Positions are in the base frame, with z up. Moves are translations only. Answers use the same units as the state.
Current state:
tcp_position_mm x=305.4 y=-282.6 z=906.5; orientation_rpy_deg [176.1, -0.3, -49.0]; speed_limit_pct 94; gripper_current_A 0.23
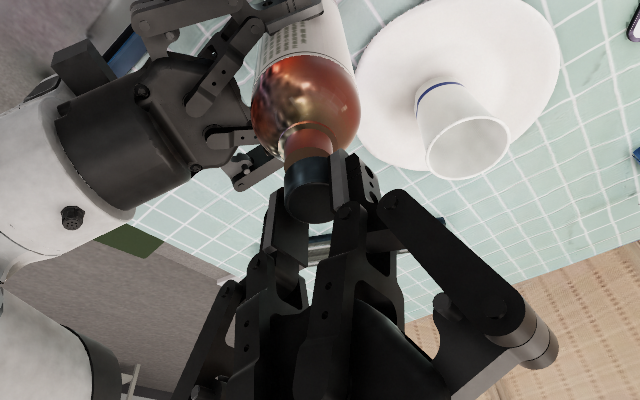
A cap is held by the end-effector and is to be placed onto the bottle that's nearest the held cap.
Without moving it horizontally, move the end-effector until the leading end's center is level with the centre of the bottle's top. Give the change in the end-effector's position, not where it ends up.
x=0.0 y=0.0 z=-6.5
